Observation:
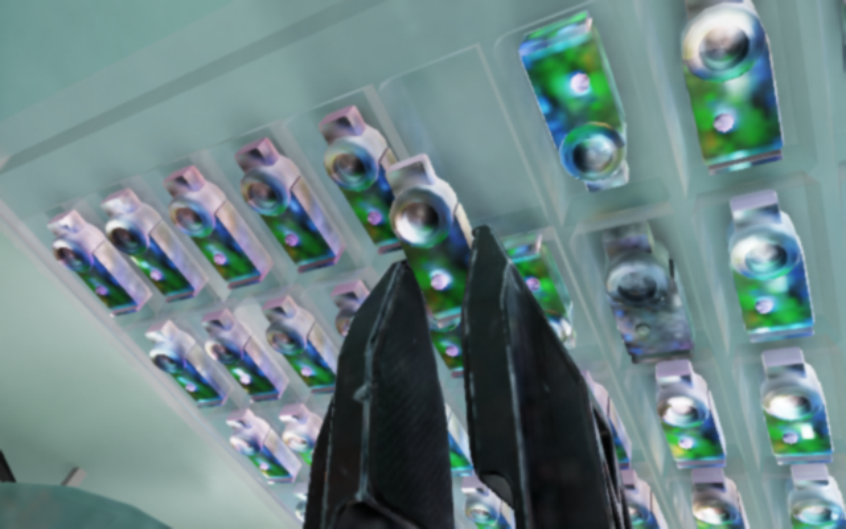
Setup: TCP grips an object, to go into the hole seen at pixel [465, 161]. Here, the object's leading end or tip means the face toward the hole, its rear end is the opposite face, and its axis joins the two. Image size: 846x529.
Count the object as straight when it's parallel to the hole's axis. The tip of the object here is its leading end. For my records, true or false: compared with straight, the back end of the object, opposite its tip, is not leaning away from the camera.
True

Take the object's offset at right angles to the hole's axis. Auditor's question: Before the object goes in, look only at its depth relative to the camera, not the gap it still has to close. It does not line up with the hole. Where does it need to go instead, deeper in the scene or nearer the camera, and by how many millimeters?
Nearer the camera, 12.2 mm
